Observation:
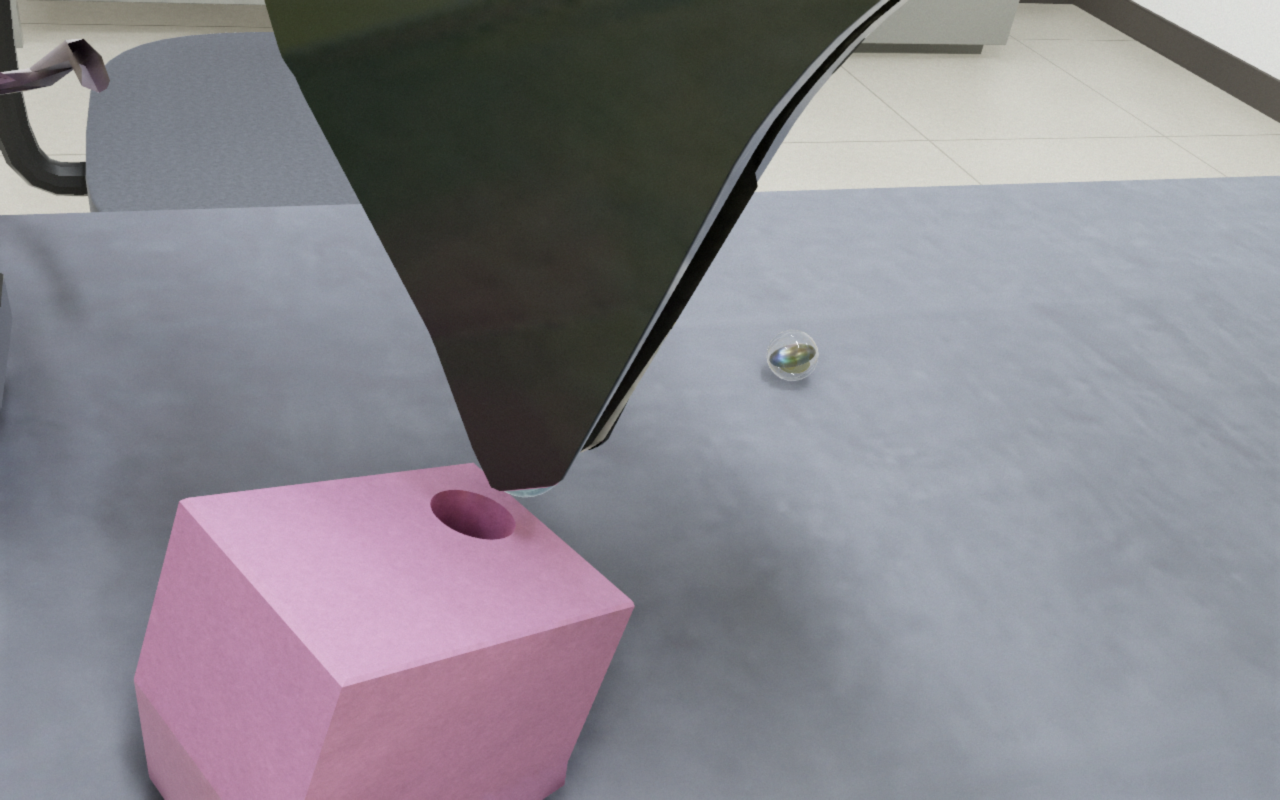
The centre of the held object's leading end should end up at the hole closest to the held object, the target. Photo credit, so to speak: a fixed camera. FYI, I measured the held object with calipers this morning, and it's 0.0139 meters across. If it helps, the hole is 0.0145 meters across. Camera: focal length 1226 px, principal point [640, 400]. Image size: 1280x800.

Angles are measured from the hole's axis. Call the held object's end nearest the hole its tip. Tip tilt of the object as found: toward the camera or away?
As found, the tip is tilted 3° toward the camera.

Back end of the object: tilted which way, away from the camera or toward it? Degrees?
Away from the camera, 3°

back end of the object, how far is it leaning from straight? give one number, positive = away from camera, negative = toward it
+3°

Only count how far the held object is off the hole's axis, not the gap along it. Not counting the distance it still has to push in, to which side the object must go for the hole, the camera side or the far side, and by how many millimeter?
To the camera side, 4 mm.

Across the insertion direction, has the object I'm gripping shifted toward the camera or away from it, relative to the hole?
It has shifted away from the camera.

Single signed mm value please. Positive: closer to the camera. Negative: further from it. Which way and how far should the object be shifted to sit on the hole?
4

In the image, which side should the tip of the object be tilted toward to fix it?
Left

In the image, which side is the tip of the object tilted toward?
Right

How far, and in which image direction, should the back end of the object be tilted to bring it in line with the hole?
9° to the right

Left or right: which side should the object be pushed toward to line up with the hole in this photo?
left
